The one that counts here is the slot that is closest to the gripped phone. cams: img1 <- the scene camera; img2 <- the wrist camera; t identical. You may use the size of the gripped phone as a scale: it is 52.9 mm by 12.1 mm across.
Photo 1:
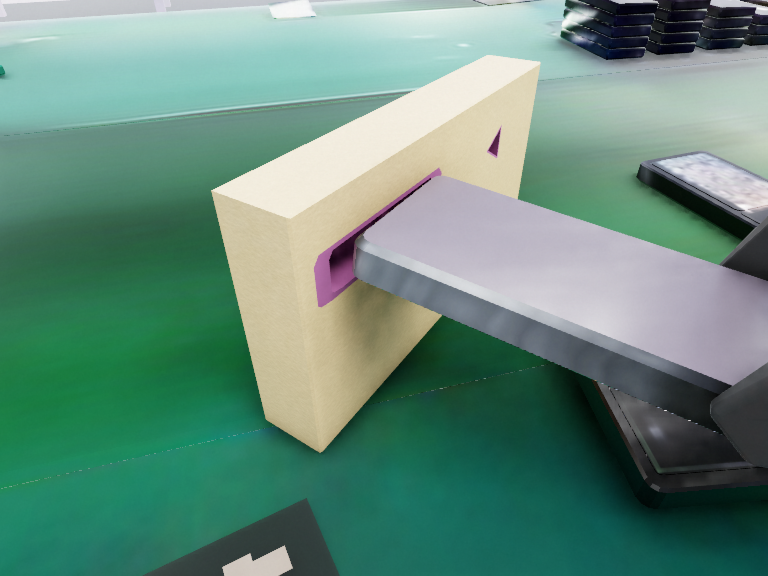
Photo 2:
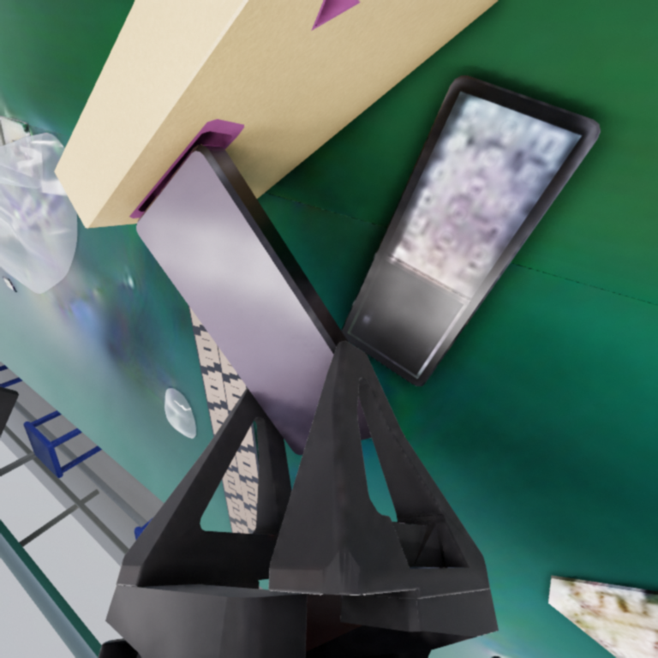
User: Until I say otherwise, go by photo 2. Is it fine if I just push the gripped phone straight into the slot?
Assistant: Not yet. Swing the gripped phone's rear end 7° left, pivoting on its leading end. Twist it 4° counterclockwise, as seen from its rear end. Shift the gripped phone 5.1 mm right and 3.2 mm to the far side. Then slide it straight in.
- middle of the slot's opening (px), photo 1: (387, 230)
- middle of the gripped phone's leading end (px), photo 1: (395, 217)
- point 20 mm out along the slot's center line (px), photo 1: (446, 250)
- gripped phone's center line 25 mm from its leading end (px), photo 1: (476, 247)
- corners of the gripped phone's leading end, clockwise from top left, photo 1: (351, 236), (434, 172), (428, 203), (347, 273)
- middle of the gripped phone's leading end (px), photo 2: (171, 186)
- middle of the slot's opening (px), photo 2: (181, 176)
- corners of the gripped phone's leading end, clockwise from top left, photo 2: (195, 140), (218, 142), (153, 221), (130, 225)
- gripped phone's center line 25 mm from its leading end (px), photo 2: (210, 243)
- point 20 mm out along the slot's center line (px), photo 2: (205, 223)
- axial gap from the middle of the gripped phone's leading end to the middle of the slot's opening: 3.6 mm
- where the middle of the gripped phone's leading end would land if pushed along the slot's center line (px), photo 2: (167, 177)
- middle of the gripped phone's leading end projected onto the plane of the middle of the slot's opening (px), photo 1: (385, 214)
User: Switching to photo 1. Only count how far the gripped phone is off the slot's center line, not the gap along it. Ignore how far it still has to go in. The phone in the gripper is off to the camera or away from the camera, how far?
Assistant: To the camera, 4.2 mm.
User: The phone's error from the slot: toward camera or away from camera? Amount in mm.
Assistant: Toward camera, 4.2 mm.
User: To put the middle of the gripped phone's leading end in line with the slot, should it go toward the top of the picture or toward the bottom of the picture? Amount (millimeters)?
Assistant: 4.3 mm down
